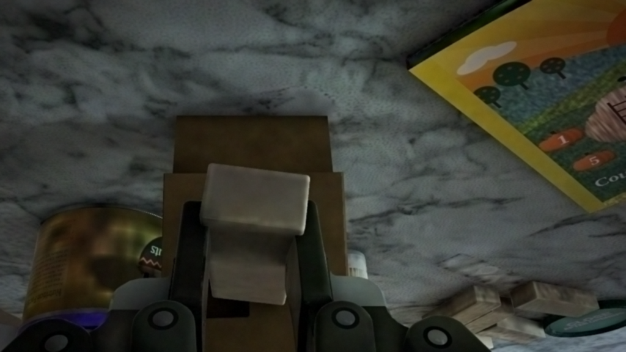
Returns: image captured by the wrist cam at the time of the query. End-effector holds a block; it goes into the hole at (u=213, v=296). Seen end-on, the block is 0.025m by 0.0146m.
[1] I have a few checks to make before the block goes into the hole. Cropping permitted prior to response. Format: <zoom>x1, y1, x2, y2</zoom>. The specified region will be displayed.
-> <zoom>140, 132, 360, 352</zoom>
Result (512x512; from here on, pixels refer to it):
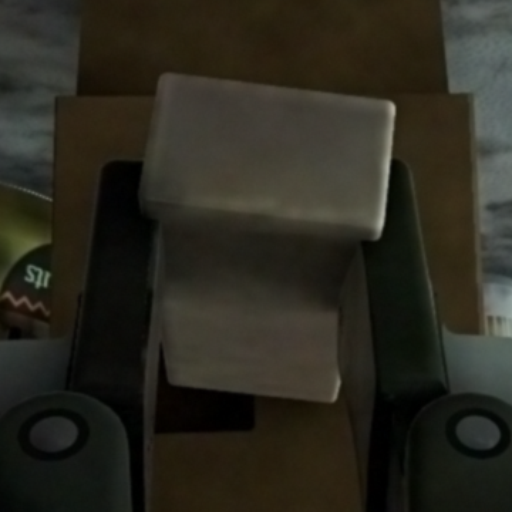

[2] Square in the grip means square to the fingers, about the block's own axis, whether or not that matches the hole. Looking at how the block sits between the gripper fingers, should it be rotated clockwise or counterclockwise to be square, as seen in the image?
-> Counterclockwise

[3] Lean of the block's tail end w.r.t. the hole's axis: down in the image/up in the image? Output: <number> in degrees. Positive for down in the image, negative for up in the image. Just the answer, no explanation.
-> -11

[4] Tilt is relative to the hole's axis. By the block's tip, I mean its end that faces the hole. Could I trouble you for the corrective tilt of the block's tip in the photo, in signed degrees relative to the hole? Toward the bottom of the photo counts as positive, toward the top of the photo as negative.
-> -11°

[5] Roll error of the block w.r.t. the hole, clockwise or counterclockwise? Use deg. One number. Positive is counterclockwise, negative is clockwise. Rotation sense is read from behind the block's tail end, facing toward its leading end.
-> -8

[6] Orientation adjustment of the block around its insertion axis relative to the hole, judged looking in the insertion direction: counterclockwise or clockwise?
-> counterclockwise

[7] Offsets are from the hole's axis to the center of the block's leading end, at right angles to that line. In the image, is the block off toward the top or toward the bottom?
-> Top

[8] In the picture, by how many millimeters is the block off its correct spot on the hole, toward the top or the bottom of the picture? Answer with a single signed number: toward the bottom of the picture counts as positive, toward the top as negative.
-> -4 mm
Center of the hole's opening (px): (171, 382)
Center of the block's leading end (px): (258, 347)
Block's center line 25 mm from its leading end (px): (261, 296)
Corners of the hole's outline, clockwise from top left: (87, 334), (253, 330), (254, 430), (85, 435)
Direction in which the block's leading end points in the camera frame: [-0.11, 0.43, 0.90]
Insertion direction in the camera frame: [-0.11, 0.25, 0.96]
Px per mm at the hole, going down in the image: 6.5

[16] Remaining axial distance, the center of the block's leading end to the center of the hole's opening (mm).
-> Hard to tell when looking along the axis: about 3 to 27 mm. A look from the side would settle it.
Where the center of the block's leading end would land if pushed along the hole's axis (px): (257, 354)
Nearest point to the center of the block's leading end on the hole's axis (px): (166, 377)
